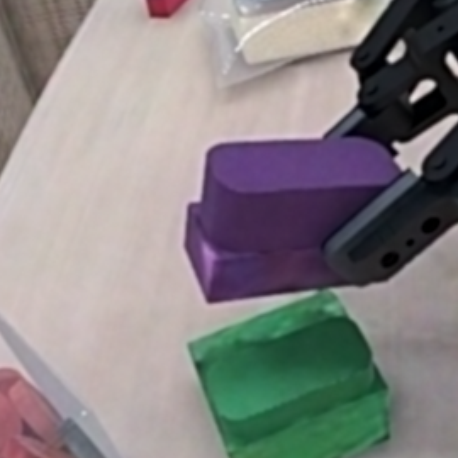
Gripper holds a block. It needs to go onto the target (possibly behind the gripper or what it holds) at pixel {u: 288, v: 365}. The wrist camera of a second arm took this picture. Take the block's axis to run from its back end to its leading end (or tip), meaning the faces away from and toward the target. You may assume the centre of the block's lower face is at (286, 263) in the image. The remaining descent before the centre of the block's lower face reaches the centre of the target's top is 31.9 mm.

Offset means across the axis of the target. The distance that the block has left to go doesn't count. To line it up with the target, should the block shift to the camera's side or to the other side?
the camera's side

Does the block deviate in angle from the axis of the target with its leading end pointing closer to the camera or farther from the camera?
Closer

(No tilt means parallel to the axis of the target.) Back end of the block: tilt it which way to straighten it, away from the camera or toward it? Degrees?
Toward the camera, 8°

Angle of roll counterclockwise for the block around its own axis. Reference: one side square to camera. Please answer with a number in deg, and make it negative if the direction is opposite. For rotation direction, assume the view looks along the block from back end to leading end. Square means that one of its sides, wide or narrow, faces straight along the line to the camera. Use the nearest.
27

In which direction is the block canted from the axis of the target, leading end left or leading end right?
Left

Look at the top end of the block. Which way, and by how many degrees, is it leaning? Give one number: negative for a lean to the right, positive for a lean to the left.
-17°

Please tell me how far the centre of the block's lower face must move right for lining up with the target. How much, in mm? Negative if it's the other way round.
-6.3
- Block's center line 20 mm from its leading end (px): (296, 213)
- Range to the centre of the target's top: 26.3 cm
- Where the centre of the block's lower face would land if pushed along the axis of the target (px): (297, 321)
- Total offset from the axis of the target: 19.2 mm
